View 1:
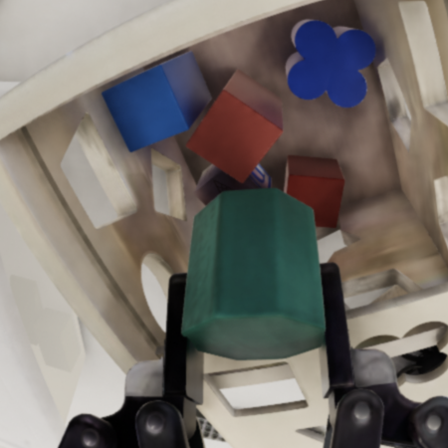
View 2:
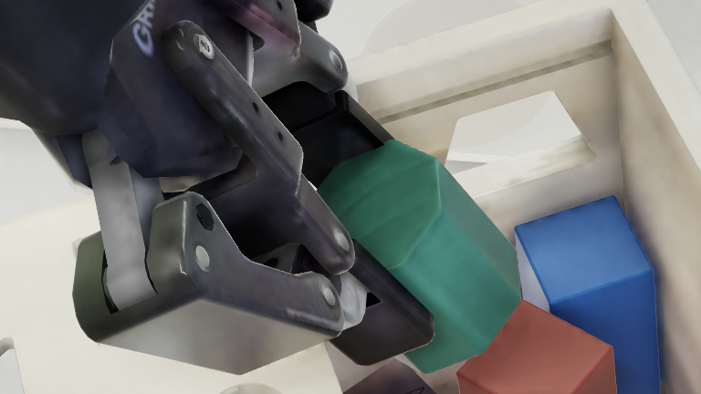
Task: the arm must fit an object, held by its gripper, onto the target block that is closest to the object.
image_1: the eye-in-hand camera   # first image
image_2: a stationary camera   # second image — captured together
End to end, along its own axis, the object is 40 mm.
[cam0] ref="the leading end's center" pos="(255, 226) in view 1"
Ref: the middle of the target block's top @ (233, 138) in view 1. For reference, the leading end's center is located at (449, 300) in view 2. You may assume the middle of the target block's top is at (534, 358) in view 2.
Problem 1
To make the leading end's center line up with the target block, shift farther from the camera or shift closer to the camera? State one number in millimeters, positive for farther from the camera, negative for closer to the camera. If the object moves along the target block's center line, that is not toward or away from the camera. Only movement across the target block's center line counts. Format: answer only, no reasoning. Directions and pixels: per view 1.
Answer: -14.6
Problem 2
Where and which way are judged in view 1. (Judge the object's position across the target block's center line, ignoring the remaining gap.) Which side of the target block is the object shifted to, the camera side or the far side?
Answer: The far side, 14.6 mm.
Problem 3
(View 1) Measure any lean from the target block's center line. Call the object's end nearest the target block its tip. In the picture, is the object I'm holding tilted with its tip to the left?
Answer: Yes
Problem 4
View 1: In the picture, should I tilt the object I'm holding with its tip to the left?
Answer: No
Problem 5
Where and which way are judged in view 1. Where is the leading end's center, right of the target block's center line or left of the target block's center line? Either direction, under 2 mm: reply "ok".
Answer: right
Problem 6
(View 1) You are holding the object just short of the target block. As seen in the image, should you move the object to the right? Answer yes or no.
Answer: No
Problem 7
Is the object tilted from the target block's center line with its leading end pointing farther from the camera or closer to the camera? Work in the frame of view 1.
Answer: closer
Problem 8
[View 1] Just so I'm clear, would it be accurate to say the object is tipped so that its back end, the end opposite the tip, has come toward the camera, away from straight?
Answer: No
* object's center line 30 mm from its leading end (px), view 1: (255, 310)
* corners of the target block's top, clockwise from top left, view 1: (222, 88), (284, 131), (242, 185), (183, 146)
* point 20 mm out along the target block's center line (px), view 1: (226, 156)
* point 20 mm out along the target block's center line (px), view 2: (528, 310)
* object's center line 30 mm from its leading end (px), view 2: (387, 234)
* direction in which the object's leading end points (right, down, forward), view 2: [0.51, 0.55, 0.66]
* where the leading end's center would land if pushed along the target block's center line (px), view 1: (260, 177)
